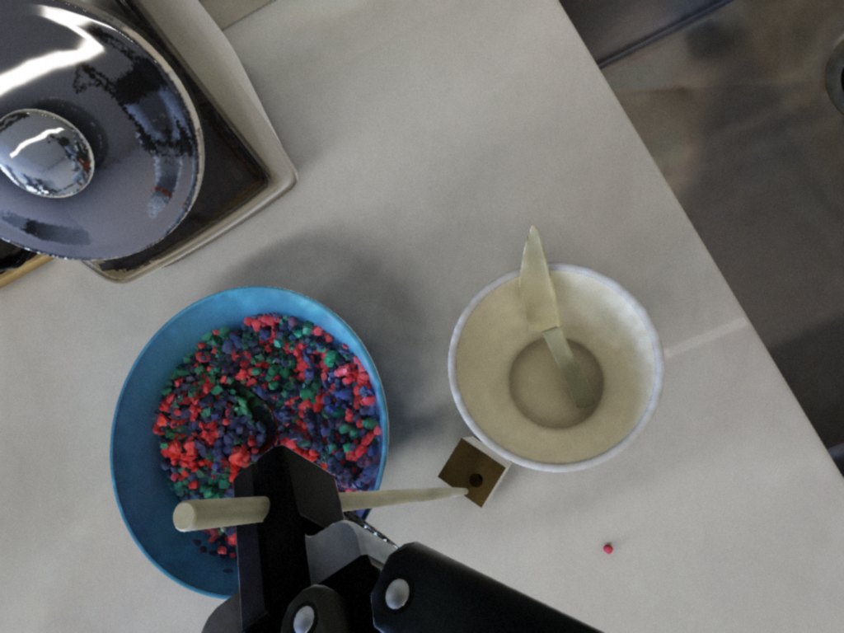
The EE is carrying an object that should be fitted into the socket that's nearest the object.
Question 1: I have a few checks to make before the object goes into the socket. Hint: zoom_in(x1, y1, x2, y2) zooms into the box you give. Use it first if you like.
zoom_in(430, 440, 530, 540)
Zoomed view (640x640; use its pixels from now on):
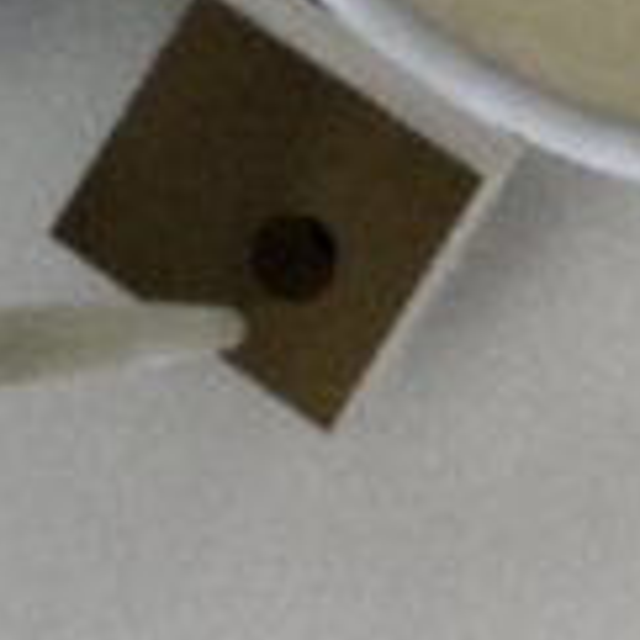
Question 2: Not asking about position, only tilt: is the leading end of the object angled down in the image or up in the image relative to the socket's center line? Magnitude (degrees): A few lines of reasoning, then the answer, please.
Leading end at [227, 327]
50 mm back along its center line: [70, 340]
If it were straight, that would be at [111, 408]
The difference has a component of 65.8 px up in the image
At about 14.79 px/mm, that's 65.8 / 14.79 = 4.4 mm
Its rear end leans asin(4.4 / 50) = 5° that way, so its leading end points down in the image
Answer: down, 5 deg
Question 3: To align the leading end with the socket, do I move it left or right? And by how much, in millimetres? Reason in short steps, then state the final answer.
Leading end at [227, 327], socket at [293, 258]
Gap along the axis ≈ 3.3 mm
Pushed straight in, it lands at [233, 322]
Its miss has a component of 61.8 px left
Scale that way ≈ 11.69 px/mm
Offset = 61.8 / 11.69 = 5.3 mm
Answer: right, 5.3 mm
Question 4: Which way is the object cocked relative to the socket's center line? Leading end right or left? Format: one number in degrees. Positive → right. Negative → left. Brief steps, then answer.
Leading end at [227, 327]
50 mm back along its center line: [70, 340]
If it were straight, that would be at [111, 408]
The difference has a component of 41.4 px left
At about 13.87 px/mm, that's 41.4 / 13.87 = 3.0 mm
Its rear end leans asin(3.0 / 50) = 3° that way, so its leading end points right
Answer: 3
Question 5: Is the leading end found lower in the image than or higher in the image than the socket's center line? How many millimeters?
lower, 5.4 mm
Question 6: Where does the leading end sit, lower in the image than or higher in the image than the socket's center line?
lower
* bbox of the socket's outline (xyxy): [250, 212, 337, 303]
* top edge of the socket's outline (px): [293, 212]
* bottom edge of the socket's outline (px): [294, 303]
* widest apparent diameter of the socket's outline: 92 px
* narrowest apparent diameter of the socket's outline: 86 px
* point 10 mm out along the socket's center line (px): [276, 269]
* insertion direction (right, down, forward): [0.24, 0.19, 0.95]
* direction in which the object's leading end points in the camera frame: [0.30, 0.27, 0.92]
